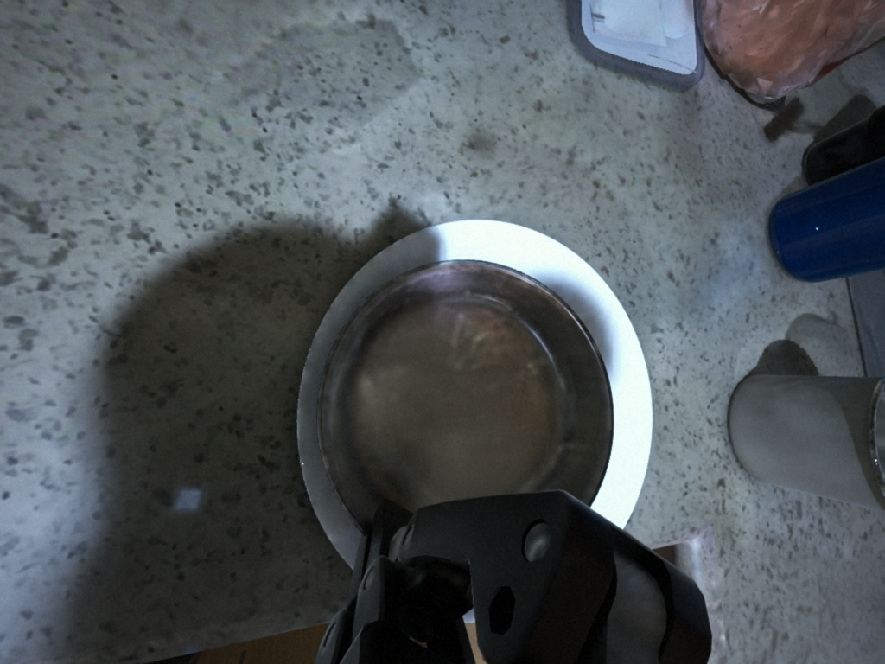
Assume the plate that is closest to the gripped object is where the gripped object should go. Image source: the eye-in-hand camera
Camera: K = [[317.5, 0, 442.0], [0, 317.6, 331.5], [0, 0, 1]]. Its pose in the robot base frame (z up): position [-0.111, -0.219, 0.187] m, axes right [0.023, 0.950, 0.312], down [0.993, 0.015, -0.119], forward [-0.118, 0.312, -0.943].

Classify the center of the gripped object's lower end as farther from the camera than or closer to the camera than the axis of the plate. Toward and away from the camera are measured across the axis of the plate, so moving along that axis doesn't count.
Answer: Closer
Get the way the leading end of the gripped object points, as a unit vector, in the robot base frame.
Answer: [0.07, 0.10, -0.99]
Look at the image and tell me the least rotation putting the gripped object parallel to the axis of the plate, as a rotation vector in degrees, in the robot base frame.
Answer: [-6, 4, 0]
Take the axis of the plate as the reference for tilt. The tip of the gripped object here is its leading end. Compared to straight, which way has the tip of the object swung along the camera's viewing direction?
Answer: Away from the camera
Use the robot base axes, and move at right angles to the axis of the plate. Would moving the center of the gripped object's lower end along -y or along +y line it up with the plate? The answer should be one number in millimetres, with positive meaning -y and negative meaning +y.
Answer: -31.9
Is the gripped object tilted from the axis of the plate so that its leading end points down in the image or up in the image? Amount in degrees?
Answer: Down, 2.7°
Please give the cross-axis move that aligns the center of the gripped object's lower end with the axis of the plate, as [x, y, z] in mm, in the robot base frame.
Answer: [4.5, 31.9, 0.0]
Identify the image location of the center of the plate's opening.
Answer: [507, 405]
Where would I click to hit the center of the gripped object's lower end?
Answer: [463, 402]
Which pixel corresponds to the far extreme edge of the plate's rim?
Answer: [645, 436]
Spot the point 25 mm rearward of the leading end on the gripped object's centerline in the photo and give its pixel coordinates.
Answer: [479, 403]
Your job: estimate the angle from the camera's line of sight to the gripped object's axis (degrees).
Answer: 16.0°
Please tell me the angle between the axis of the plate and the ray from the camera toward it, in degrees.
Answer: 30.0°
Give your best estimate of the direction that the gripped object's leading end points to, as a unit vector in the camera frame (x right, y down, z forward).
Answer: [-0.21, 0.19, 0.96]
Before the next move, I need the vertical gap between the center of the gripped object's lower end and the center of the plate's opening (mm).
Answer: 11.3 mm
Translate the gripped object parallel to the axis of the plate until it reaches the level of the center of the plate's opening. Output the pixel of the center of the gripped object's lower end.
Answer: [455, 400]
